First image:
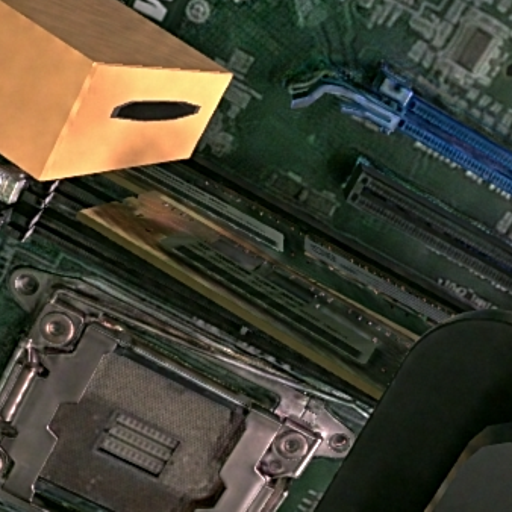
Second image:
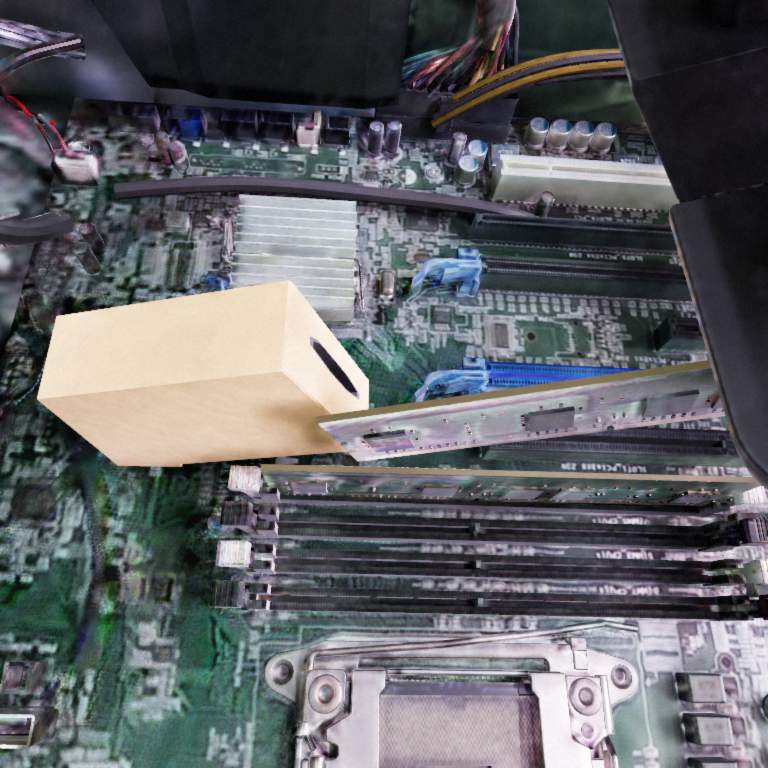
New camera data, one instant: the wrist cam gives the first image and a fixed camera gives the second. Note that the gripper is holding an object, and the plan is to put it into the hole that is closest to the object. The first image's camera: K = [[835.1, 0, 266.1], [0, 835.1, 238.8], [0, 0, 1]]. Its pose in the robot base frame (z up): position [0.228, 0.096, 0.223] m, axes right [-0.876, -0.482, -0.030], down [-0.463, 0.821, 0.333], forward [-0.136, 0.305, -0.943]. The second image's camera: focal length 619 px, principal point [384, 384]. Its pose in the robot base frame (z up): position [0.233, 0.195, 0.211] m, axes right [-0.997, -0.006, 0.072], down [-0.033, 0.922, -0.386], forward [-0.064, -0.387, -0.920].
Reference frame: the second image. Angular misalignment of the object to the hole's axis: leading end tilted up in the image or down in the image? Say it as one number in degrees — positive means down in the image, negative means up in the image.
3
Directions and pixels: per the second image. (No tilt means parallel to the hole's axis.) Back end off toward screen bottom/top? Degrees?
Toward screen top, 3°
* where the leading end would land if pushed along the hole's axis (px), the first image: [111, 197]
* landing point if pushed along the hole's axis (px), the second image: [331, 442]
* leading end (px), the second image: [338, 441]
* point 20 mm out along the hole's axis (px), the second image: [416, 362]
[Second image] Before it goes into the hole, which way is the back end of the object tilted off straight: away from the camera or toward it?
The back end is tilted 3° away from the camera.
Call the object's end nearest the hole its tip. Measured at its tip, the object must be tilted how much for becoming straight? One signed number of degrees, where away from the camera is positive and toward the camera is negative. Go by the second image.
+3°
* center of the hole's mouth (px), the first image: [160, 110]
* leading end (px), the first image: [119, 202]
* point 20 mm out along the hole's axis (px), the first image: [248, 168]
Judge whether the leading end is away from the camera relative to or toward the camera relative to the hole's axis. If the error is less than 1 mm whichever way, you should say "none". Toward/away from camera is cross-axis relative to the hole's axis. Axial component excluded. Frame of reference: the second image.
toward
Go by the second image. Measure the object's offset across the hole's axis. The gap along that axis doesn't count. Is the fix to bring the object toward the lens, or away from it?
Away from the lens, 8.9 mm.
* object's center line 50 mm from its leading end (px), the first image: [350, 339]
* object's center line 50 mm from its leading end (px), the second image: [561, 411]
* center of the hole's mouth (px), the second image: [337, 371]
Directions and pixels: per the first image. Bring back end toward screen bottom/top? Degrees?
Toward screen bottom, 4°
